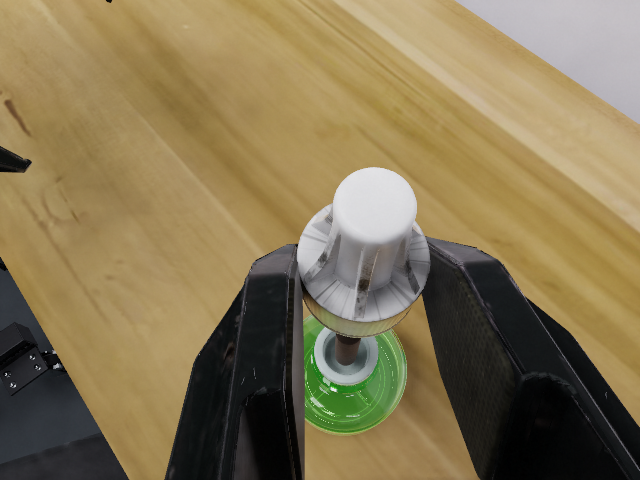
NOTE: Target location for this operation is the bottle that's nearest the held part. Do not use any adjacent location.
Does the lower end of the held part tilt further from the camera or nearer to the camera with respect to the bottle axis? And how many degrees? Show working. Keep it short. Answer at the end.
Lower end at (358, 278)
30 mm back along its center line: (368, 232)
If it were straight, that would be at (366, 221)
The difference has a component of 10.2 px nearer to the camera
At about 4.87 px/mm, that's 10.2 / 4.87 = 2.1 mm
Its rear end leans asin(2.1 / 30) = 4° that way, so its lower end points further from the camera
Answer: 4 degrees further
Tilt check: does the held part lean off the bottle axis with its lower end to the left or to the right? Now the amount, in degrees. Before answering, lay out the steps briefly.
Lower end at (358, 278)
30 mm back along its center line: (368, 232)
If it were straight, that would be at (366, 221)
The difference has a component of 3.4 px to the right
At about 5.51 px/mm, that's 3.4 / 5.51 = 0.6 mm
Its rear end leans asin(0.6 / 30) = 1° that way, so its lower end points to the left
Answer: 1 degree left
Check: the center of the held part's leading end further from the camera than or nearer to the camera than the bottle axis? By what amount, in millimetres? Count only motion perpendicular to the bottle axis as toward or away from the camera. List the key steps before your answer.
Lower end at (358, 278), bottle at (349, 331)
Gap along the axis ≈ 14.5 mm
Pushed straight on, it lands at (355, 297)
Its miss has a component of 34.4 px further from the camera
Scale that way ≈ 3.62 px/mm
Offset = 34.4 / 3.62 = 9.5 mm
Answer: 9.5 mm further
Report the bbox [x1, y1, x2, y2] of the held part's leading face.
[299, 224, 416, 338]
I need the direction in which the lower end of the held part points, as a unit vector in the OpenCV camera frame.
[0.01, 0.36, 0.93]
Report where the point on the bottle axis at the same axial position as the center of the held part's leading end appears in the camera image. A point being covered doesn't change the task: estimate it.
(351, 316)
